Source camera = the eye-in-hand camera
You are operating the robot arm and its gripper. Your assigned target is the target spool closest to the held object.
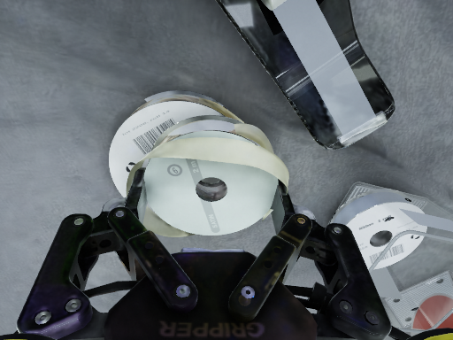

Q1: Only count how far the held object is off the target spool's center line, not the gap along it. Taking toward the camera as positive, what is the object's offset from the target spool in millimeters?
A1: 5 mm

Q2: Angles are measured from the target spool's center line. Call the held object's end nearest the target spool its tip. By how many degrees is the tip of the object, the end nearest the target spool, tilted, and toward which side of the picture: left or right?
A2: 3.3° to the right

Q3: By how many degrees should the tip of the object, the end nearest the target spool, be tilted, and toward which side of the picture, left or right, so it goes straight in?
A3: 3.3° to the left

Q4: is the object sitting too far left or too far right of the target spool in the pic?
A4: too far right

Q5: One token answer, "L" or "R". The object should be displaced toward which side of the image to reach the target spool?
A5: L

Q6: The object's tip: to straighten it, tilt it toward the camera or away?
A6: Away, by 4.1°.
